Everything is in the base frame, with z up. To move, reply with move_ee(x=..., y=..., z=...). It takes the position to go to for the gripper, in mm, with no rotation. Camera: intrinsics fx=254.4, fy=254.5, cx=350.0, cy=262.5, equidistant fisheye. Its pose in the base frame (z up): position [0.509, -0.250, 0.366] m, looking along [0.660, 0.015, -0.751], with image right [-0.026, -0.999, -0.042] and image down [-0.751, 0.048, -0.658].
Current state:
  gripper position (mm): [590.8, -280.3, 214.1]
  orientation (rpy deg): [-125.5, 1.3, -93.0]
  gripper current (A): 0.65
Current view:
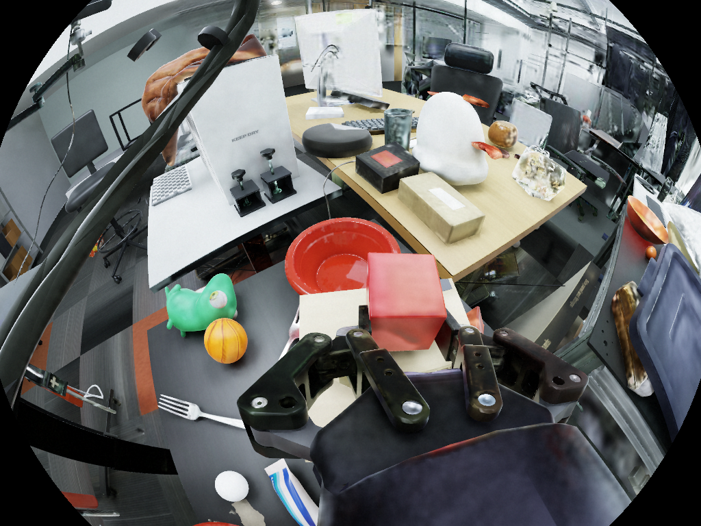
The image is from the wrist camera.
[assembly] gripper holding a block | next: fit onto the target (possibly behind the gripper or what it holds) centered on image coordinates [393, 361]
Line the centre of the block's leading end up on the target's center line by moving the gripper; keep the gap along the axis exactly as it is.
move_ee(x=564.8, y=-277.1, z=214.1)
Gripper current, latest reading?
0.65 A
